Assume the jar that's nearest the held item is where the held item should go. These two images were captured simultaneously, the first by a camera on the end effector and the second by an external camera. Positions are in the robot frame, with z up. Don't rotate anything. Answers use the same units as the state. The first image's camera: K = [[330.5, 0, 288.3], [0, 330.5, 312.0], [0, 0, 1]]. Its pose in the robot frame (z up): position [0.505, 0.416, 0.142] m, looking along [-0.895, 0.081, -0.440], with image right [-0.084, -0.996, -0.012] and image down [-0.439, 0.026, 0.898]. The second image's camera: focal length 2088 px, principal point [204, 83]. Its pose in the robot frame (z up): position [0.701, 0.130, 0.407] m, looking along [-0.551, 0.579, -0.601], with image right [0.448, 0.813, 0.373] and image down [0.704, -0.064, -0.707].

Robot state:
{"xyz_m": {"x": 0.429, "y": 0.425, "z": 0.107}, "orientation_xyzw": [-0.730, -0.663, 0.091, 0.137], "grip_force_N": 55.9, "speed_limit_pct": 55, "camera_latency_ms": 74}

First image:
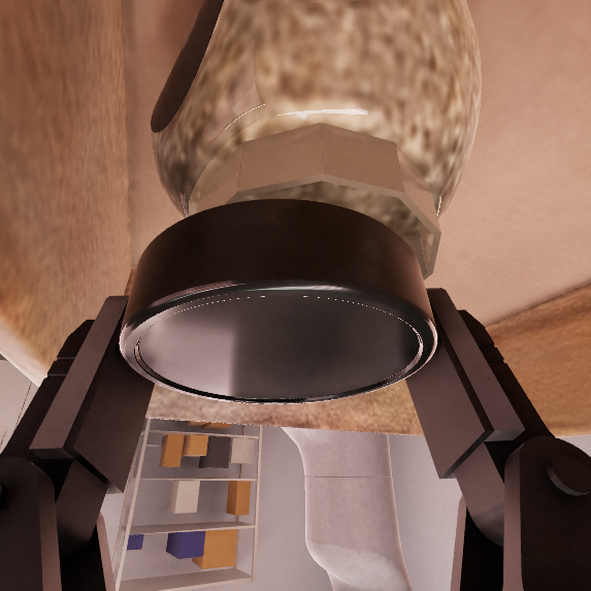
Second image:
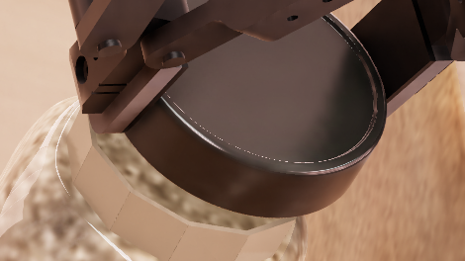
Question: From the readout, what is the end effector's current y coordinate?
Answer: 0.425 m
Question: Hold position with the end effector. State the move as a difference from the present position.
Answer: {"x": 0.000, "y": 0.000, "z": 0.000}
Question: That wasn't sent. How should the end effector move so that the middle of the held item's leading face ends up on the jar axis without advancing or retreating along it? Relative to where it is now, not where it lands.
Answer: {"x": 0.002, "y": -0.008, "z": 0.000}
